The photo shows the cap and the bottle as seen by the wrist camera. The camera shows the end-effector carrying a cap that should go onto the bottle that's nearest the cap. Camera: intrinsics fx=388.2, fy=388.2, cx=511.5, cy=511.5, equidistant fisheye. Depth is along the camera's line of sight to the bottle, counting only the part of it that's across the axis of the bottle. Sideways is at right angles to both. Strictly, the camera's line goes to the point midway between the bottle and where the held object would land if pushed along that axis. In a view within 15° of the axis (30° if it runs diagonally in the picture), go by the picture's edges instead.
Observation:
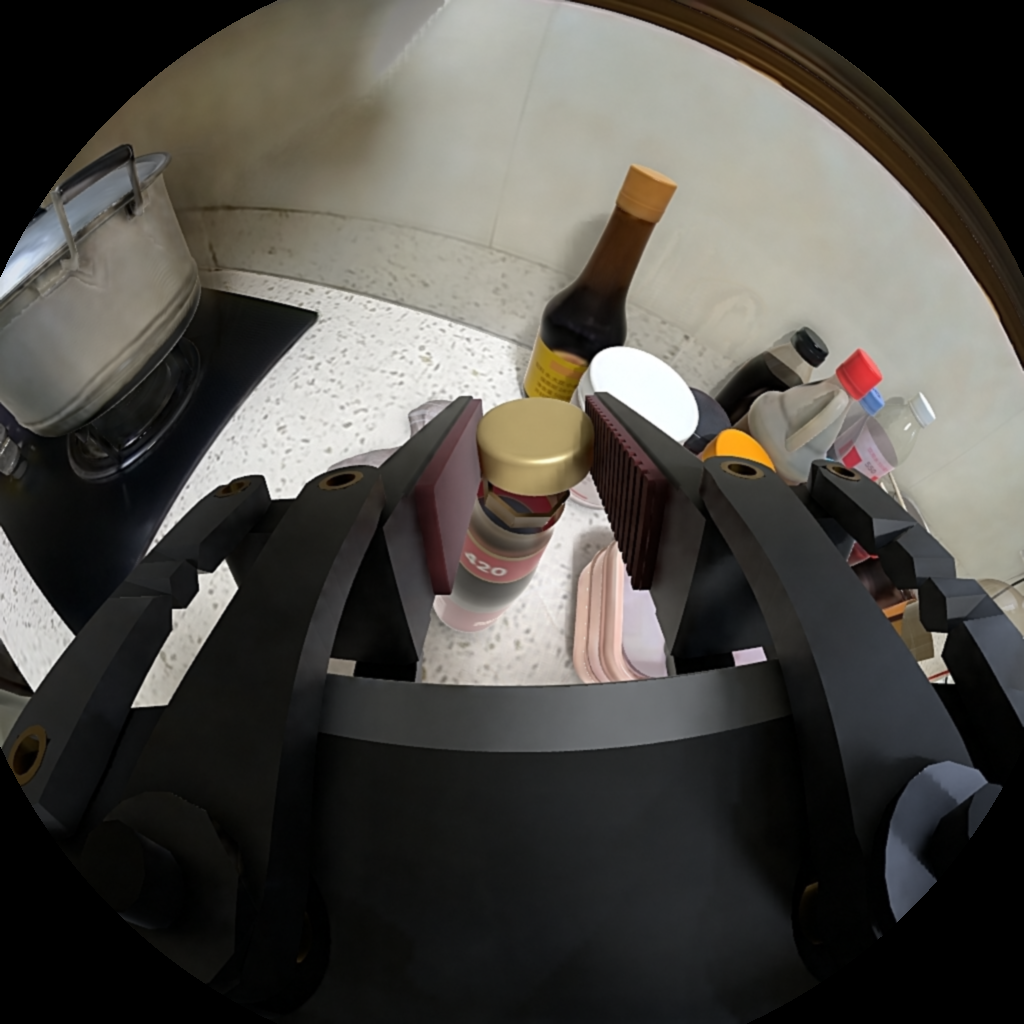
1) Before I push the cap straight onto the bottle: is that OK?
Not yet. Swing the cap's rear end 22 degrees right and 13 degrees toward the camera, pivoting on its bottom. Shift the cap 1.6 mm toward the camera. Then guide it straight on.
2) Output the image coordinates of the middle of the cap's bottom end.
(535, 458)
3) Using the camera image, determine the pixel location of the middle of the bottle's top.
(528, 478)
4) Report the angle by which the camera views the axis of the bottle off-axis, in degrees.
33
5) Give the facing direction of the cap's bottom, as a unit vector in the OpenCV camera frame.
[0.06, 0.70, 0.71]
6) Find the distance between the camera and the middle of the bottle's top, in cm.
12.2 cm
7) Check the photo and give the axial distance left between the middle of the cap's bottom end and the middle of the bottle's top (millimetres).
9.4
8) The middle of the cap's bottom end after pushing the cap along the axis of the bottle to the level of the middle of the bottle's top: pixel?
(528, 473)
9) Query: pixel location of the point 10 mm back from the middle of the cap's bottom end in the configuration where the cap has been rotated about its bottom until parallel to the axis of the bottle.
(545, 439)
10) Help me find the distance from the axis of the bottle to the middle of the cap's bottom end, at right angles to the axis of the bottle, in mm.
1.9
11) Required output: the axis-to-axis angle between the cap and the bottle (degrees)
25
